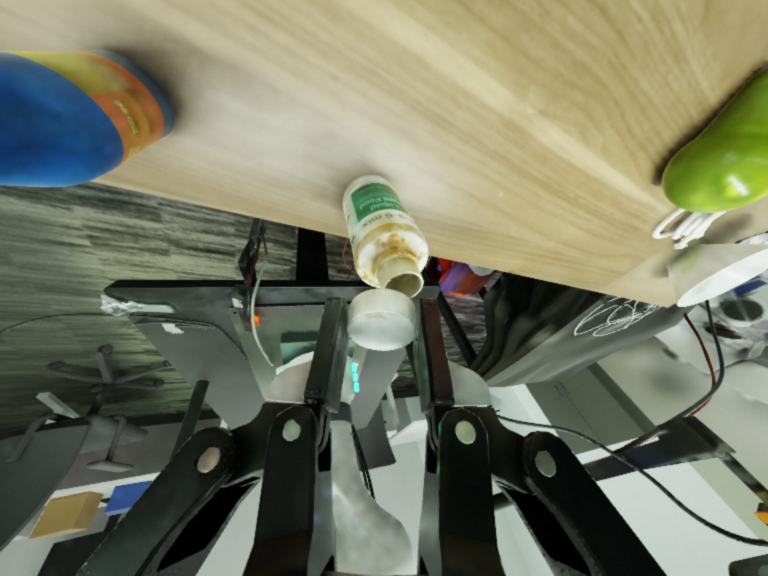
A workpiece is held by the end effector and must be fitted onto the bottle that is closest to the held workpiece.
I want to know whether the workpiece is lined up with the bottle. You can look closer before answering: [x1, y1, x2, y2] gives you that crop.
[240, 170, 450, 380]
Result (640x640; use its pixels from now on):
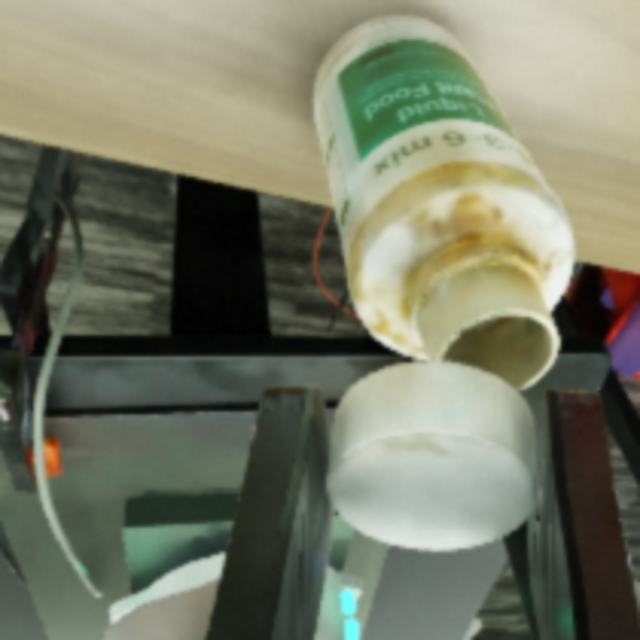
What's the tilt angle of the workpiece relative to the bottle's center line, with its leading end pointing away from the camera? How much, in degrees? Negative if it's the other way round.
+5
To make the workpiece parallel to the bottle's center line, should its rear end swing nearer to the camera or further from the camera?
further
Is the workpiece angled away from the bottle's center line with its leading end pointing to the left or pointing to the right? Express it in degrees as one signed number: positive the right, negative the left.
+14
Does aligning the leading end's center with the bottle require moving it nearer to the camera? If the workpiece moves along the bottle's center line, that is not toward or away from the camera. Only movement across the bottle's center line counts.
no
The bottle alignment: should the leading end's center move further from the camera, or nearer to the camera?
further
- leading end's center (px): [434, 428]
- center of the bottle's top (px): [497, 359]
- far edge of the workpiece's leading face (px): [456, 484]
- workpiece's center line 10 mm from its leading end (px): [431, 490]
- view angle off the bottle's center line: 50 degrees
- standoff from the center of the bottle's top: 17.1 mm
